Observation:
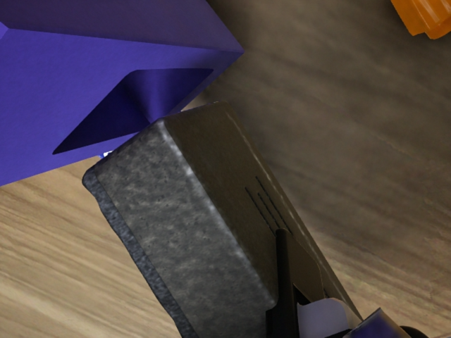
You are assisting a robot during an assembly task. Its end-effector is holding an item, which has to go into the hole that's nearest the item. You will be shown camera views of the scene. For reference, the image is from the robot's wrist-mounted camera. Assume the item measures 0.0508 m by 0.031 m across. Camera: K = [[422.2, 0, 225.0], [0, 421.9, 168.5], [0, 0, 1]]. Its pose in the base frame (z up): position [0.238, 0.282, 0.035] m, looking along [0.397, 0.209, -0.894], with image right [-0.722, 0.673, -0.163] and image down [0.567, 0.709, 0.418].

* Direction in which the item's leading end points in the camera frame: [-0.53, -0.85, -0.04]
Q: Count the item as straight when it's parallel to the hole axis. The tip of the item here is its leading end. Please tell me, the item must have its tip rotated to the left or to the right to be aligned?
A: To the left.
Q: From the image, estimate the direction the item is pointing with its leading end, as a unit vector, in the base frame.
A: [-0.11, -0.97, -0.23]
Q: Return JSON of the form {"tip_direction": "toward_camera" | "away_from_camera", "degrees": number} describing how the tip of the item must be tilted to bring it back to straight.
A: {"tip_direction": "away_from_camera", "degrees": 4}
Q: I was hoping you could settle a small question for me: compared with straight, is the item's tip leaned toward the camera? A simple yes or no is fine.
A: Yes
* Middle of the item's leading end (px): [161, 130]
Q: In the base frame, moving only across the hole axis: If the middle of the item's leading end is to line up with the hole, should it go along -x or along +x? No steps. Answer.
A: -x
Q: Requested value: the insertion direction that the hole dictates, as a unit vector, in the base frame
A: [0.00, -0.97, -0.25]
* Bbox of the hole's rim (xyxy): [47, 67, 217, 156]
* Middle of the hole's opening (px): [144, 105]
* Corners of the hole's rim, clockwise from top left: [132, 68], [217, 67], [152, 128], [47, 156]
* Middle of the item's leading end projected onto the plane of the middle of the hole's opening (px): [145, 110]
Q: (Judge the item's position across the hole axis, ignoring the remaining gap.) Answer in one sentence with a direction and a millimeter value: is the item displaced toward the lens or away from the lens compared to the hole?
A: It is displaced 5.0 mm away from the lens.
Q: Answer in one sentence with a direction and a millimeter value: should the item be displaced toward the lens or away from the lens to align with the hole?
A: It should be displaced 5.0 mm toward the lens.
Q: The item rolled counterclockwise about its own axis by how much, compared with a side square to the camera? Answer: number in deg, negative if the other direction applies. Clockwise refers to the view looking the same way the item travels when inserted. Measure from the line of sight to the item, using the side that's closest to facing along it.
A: 28
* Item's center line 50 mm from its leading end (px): [249, 271]
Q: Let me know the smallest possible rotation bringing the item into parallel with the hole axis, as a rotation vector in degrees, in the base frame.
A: [1, -2, 6]
